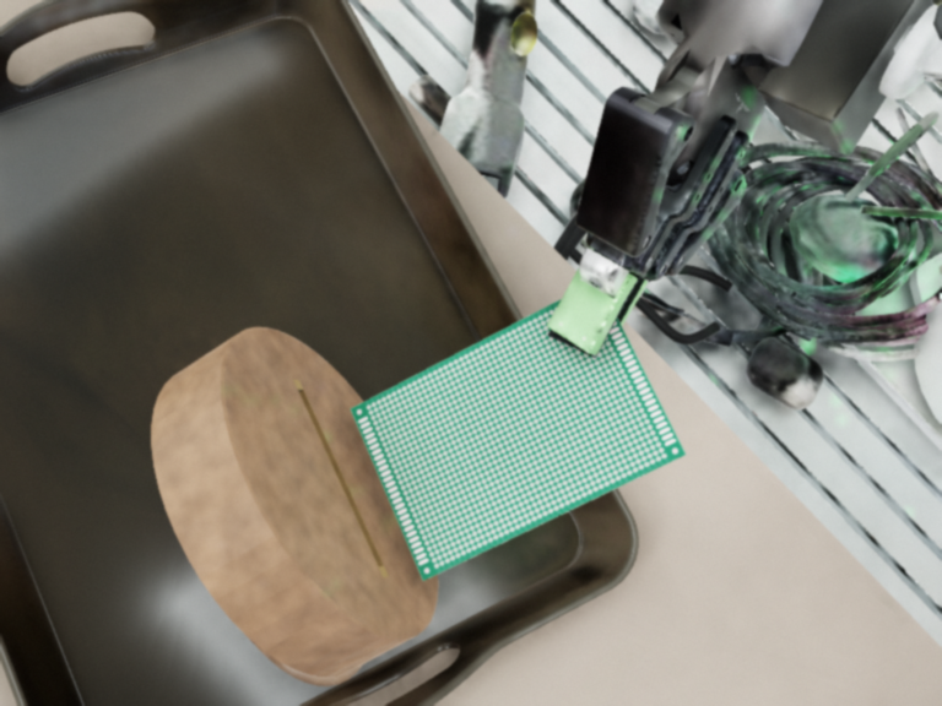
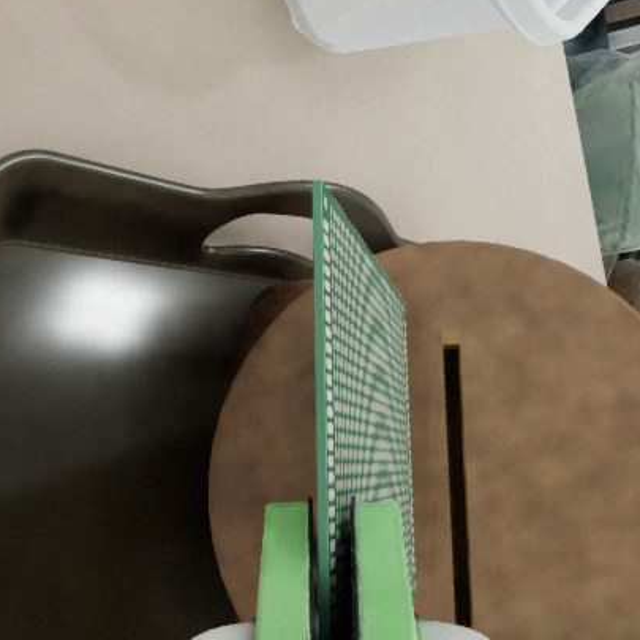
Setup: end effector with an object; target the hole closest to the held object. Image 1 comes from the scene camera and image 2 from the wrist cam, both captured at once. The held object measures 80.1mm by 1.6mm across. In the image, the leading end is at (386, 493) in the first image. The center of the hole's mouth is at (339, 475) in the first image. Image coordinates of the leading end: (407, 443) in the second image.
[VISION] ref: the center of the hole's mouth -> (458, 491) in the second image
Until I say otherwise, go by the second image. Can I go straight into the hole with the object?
Not yet. Tilt the object's back end 5 degrees right and 2 degrees down in the image, pivoting on its leading end. Shift the object 14 mm right and 13 mm down in the image. Then slide it straight in.
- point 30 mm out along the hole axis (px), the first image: (397, 441)
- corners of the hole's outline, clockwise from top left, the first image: (297, 389), (303, 389), (383, 566), (378, 567)
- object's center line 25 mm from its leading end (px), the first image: (437, 467)
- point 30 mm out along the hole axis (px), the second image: (462, 499)
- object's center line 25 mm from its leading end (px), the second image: (396, 441)
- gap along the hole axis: 10 mm
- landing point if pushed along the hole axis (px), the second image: (408, 443)
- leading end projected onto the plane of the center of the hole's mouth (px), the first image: (367, 504)

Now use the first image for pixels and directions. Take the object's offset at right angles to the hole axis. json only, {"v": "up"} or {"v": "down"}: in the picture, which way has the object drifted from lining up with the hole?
{"v": "down"}
